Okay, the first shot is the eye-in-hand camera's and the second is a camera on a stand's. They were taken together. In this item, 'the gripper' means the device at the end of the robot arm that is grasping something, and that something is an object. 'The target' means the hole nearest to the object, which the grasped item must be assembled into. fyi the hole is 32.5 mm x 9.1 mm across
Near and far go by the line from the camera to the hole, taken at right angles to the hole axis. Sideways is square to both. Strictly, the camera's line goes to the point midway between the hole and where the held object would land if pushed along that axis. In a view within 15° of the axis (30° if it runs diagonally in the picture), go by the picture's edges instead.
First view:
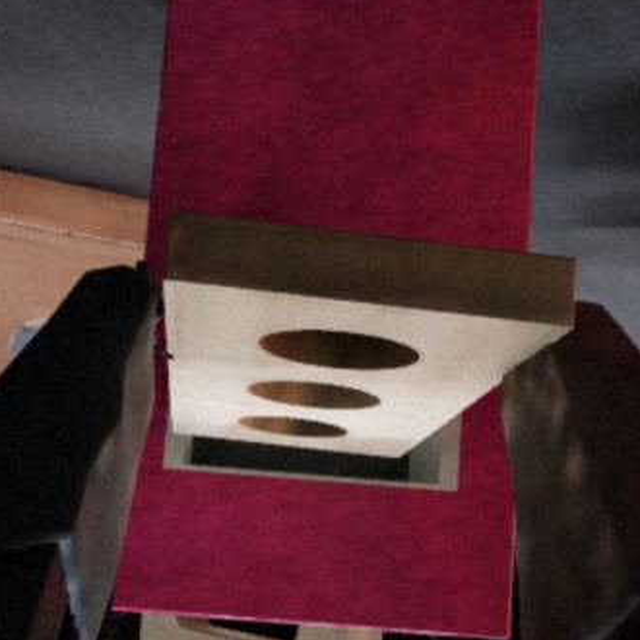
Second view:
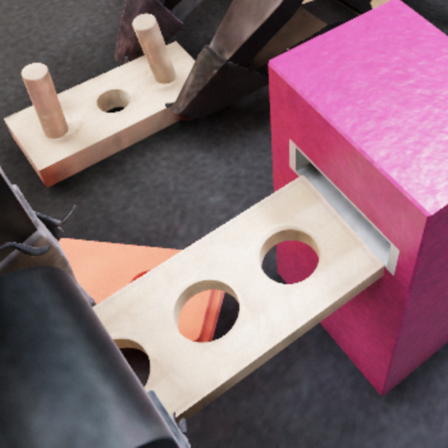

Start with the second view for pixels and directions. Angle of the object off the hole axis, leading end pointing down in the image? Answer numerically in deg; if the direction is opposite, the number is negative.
-1
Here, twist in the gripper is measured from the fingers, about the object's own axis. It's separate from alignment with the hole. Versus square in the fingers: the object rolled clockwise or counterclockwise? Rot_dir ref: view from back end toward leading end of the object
Clockwise
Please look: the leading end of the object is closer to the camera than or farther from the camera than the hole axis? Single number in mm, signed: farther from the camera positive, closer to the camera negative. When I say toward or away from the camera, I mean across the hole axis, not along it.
-0.4
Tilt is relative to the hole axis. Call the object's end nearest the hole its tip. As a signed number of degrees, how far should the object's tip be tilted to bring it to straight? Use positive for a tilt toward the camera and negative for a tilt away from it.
-5°
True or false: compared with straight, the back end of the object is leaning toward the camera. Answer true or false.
false
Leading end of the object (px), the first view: [287, 425]
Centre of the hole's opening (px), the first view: [313, 438]
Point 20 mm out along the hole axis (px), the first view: [326, 427]
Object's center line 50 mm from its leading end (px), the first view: [337, 332]
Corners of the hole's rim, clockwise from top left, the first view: [189, 392], [442, 413], [438, 484], [182, 464]
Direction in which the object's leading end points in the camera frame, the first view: [-0.07, 0.22, 0.97]
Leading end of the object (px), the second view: [342, 223]
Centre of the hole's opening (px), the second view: [339, 205]
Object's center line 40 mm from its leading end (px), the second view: [182, 332]
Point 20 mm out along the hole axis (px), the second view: [265, 253]
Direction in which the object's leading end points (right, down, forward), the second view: [0.79, -0.49, 0.36]
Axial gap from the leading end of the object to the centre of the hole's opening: 1.9 mm
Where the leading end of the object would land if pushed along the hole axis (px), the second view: [349, 218]
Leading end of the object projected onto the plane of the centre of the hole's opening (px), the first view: [287, 426]
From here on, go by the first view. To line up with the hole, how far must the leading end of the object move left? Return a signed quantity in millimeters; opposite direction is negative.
-3.4
